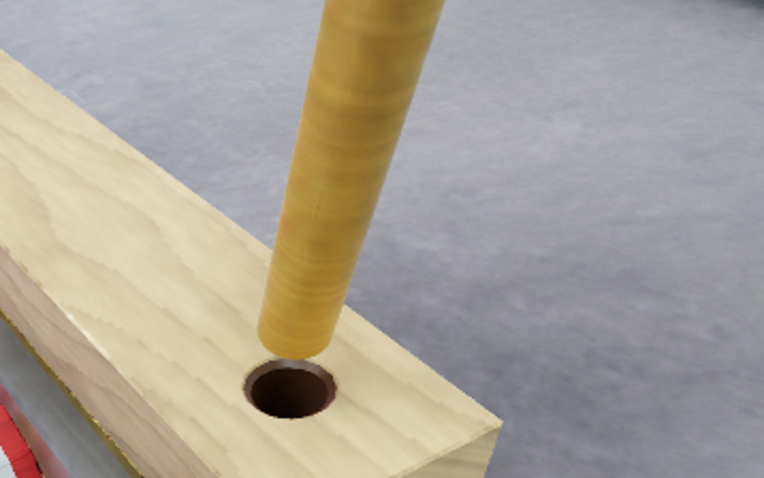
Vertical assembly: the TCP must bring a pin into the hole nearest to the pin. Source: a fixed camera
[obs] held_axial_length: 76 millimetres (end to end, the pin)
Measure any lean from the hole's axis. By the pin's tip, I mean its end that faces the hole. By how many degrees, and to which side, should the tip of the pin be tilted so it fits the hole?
6° to the right

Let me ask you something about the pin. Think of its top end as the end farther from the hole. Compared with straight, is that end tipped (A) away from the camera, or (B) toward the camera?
B

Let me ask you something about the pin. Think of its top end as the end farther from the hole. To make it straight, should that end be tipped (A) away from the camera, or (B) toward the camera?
A

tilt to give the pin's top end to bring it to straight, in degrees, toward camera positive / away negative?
-14°
